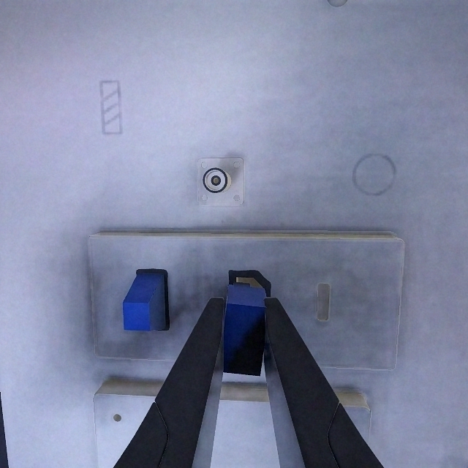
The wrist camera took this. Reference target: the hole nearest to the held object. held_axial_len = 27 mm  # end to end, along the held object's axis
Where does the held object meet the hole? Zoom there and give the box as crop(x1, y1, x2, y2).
crop(180, 250, 280, 350)
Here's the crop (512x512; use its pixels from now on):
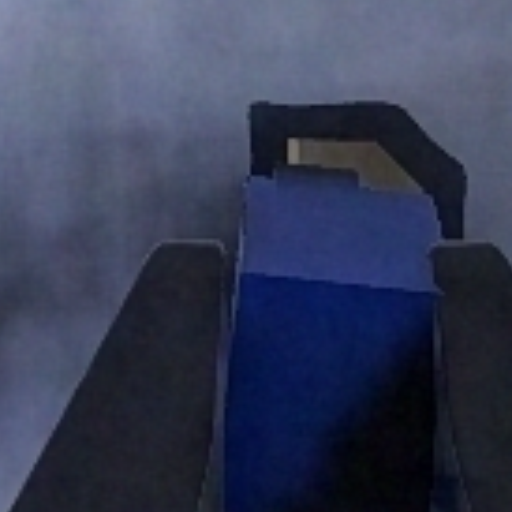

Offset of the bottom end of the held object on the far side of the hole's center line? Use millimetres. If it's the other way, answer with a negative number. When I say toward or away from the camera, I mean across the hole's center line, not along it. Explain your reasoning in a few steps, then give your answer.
Leading end at [317, 278], hole at [351, 265]
Gap along the axis ≈ 2.8 mm
Pushed straight in, it lands at [319, 265]
Its miss has a component of 3.8 px further from the camera
Scale that way ≈ 13.05 px/mm
Offset = 3.8 / 13.05 = 0.3 mm
So: 0.3

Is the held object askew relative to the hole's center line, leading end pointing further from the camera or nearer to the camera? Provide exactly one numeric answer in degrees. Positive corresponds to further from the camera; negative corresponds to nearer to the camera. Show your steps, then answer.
If it were straight, the held object would be seen about 21° from end-on
It's seen about 22° from end-on
Its back end leans 22 - 21 = 1° further from the camera, so its leading end points nearer to the camera
So: -1

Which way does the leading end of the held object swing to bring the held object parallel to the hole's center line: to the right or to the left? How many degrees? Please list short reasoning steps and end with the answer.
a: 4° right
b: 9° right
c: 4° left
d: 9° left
Leading end at [317, 278]
20 mm back along its center line: [323, 406]
If it were straight, that would be at [299, 398]
The difference has a component of 25.6 px to the right
At about 16.78 px/mm, that's 25.6 / 16.78 = 1.5 mm
Its back end leans asin(1.5 / 20) = 4° that way, so its leading end points to the left
So: a

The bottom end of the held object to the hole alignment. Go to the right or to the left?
right

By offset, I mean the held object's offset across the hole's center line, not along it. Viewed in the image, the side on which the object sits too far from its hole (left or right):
Left
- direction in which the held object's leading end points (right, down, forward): [0.01, -0.16, 0.99]
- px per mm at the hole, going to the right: 13.7
